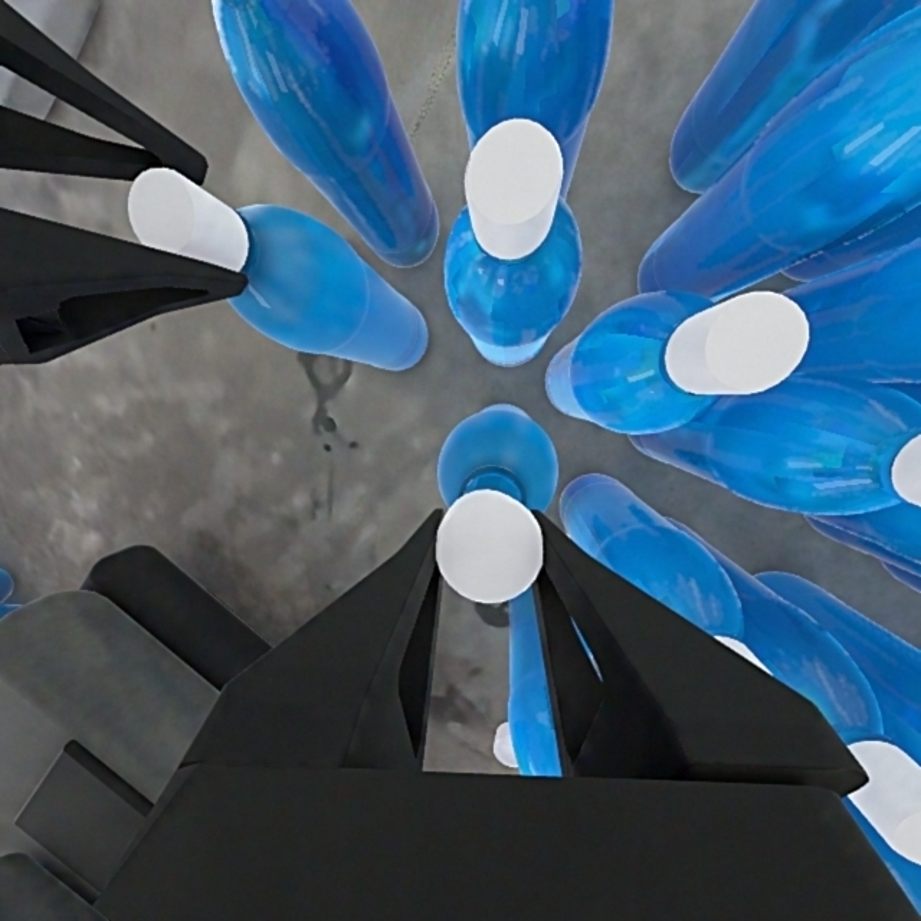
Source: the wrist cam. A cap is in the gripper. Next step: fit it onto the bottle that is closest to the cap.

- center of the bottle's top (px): (489,518)
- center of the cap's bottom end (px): (485,533)
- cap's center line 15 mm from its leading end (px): (488,542)
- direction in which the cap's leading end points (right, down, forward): [0.03, 0.04, 1.00]
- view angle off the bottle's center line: 21.5°
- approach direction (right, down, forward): [0.14, -0.19, 0.97]
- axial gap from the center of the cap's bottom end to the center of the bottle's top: 1.53 cm
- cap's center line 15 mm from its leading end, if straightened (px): (482,553)
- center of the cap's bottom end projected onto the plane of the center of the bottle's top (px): (488,517)
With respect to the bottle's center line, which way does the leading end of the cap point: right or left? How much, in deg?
4.5° left
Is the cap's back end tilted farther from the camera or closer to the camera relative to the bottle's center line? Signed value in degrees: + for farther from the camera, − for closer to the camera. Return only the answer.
-14.4
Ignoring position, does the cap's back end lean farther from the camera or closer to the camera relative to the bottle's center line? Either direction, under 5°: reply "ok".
closer
